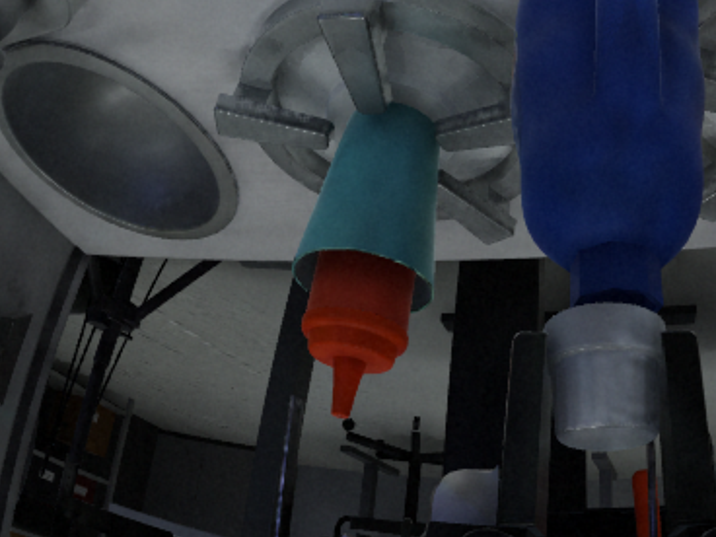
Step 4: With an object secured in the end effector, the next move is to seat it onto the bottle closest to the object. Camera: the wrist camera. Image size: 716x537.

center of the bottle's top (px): (616, 309)
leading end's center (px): (604, 329)
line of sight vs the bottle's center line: 65°
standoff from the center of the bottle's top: 6 mm
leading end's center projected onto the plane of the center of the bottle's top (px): (603, 304)
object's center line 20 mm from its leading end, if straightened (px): (606, 423)

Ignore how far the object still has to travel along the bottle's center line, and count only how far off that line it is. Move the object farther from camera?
Yes

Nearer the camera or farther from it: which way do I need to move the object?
Farther from it.

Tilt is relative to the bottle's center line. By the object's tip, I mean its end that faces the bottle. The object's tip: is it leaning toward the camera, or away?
away

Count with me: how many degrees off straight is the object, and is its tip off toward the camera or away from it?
3 degrees, away from the camera.
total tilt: 3°
